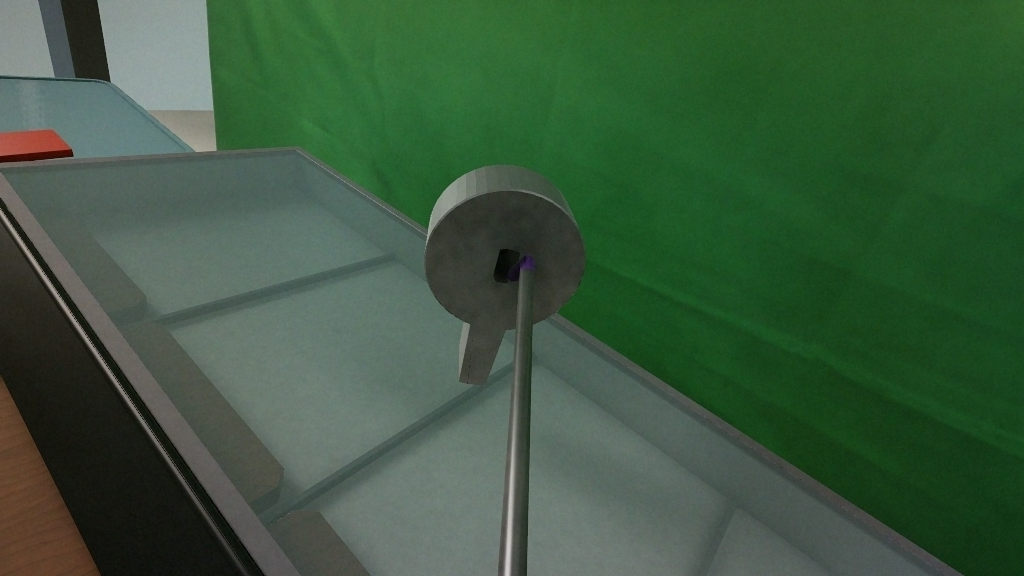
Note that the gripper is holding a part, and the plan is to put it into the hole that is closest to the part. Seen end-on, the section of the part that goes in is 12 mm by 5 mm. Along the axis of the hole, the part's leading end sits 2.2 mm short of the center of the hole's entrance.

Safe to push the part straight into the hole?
No. Swing the part's rear end 7° to the right and 2° further from the camera, pivoting on its leading end. Roll it 29° anticlockwise, as seen from its rear end. Shift the part 6 mm to the left. Then push it straight in.

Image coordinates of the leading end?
(521, 266)

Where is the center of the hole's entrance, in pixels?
(505, 266)

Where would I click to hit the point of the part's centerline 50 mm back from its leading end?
(515, 348)

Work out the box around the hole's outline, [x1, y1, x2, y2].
[493, 248, 519, 283]

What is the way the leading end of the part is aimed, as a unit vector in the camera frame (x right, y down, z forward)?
[0.05, -0.52, 0.85]

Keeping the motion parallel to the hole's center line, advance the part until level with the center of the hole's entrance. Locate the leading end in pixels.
(520, 263)

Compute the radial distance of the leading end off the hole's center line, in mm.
6 mm
